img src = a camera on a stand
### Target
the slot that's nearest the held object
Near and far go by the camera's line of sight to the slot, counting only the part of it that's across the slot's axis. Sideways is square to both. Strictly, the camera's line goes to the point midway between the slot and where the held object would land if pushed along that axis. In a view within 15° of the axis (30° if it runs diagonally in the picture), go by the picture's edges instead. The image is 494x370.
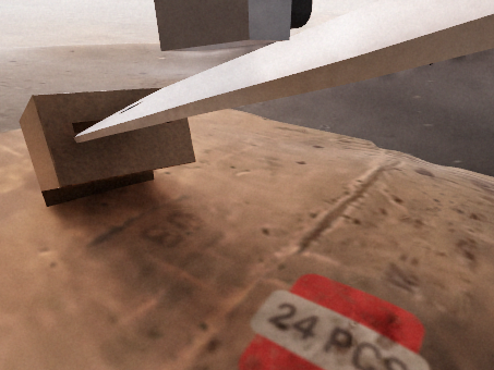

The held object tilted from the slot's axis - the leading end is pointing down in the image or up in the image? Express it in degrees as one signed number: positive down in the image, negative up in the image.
-4

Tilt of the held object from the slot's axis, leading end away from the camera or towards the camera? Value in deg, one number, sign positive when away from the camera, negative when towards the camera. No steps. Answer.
4

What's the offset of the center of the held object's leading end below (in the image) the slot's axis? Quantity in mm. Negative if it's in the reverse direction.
-2.9

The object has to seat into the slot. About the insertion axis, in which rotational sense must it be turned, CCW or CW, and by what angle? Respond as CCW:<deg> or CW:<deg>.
CW:20

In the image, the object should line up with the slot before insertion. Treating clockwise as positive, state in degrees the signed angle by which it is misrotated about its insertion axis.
-20°

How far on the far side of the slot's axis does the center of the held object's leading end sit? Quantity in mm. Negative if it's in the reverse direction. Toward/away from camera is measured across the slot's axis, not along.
-2.6

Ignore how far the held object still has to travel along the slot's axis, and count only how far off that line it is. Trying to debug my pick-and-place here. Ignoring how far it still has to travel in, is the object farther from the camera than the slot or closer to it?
Closer
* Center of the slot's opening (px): [125, 122]
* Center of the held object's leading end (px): [117, 115]
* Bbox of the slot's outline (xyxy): [71, 112, 171, 133]
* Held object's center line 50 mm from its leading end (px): [194, 89]
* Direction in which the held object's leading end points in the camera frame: [-0.55, -0.23, 0.81]
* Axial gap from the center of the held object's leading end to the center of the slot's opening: 3.2 mm
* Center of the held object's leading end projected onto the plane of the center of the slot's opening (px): [114, 117]
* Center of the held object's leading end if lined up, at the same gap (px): [129, 120]
